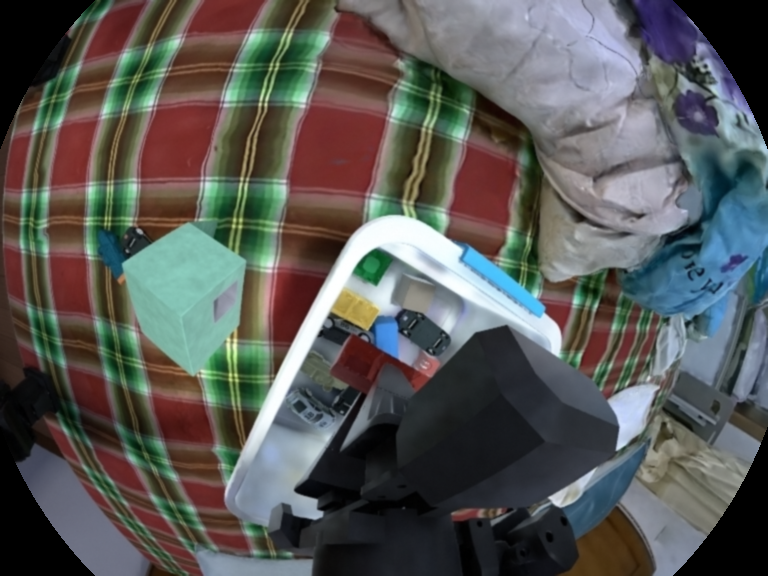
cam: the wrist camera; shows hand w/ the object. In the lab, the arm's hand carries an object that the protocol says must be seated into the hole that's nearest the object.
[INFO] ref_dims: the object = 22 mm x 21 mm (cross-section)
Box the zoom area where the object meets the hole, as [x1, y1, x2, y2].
[190, 190, 450, 450]
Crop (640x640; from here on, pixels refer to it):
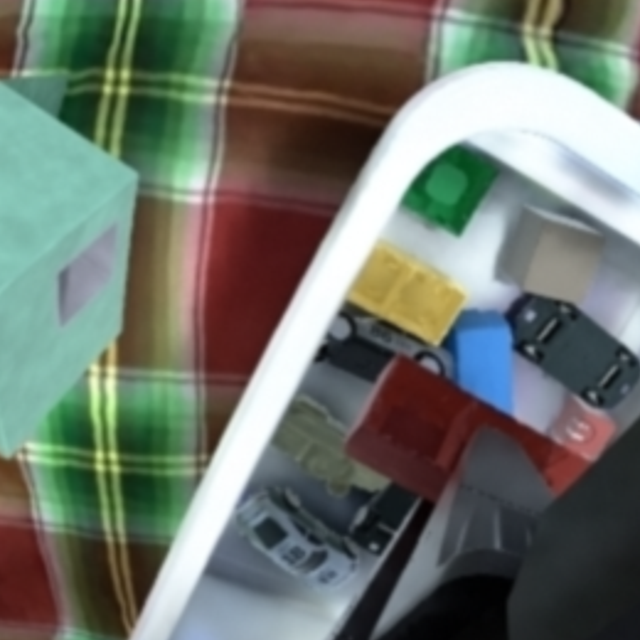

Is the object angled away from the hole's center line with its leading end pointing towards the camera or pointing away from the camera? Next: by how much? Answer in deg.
3.7 degrees towards

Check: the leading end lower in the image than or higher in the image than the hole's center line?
Higher

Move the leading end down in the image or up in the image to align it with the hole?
Down

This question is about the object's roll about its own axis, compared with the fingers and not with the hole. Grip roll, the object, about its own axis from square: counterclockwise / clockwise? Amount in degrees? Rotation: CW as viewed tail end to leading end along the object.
23.0 degrees counterclockwise

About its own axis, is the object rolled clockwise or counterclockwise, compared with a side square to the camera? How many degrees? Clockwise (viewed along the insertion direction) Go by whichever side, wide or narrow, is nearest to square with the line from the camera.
27.0 degrees clockwise

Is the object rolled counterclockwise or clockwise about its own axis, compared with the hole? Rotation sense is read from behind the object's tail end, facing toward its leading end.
Counterclockwise

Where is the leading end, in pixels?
(367, 402)

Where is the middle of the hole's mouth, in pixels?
(87, 276)

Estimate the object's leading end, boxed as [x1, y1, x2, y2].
[336, 350, 399, 452]

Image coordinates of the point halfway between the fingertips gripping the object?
(470, 457)

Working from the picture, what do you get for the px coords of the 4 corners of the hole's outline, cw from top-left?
(58, 273), (117, 221), (112, 278), (59, 330)

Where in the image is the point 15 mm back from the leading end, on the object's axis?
(420, 433)

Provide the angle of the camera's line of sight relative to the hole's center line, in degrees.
66.5

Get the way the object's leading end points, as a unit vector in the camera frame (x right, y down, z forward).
[-0.84, -0.53, -0.10]

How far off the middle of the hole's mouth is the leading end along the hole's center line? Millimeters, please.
77 mm

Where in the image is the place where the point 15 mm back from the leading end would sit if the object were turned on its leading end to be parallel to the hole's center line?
(421, 432)

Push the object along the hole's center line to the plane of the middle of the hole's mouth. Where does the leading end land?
(107, 242)

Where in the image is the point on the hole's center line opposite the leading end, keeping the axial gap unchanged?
(346, 438)
